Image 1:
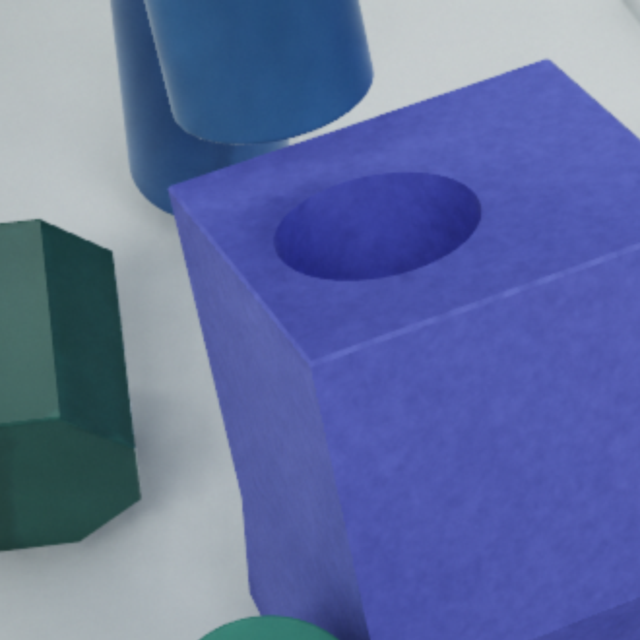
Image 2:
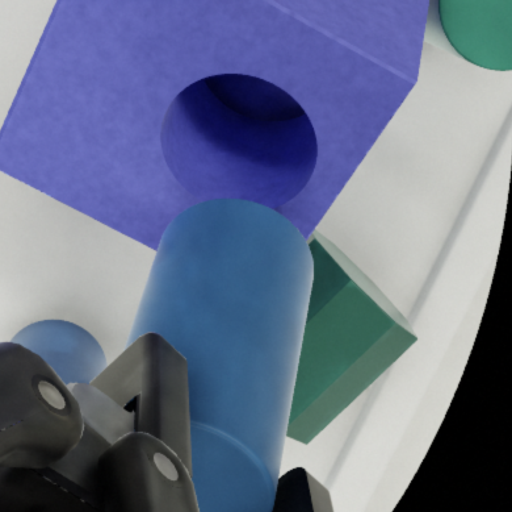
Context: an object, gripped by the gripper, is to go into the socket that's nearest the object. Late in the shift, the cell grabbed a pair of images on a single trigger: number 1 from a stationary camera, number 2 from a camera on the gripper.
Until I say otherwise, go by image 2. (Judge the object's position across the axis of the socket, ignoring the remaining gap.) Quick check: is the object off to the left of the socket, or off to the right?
It's off to the right.
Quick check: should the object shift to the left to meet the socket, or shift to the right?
It should shift to the left.
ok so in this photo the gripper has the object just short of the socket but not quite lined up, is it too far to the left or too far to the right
too far to the right
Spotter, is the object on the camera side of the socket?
No
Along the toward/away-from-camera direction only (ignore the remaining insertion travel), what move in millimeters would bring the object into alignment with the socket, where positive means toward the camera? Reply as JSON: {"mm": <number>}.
{"mm": 11.5}
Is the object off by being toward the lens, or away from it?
Away from the lens, 11.5 mm.
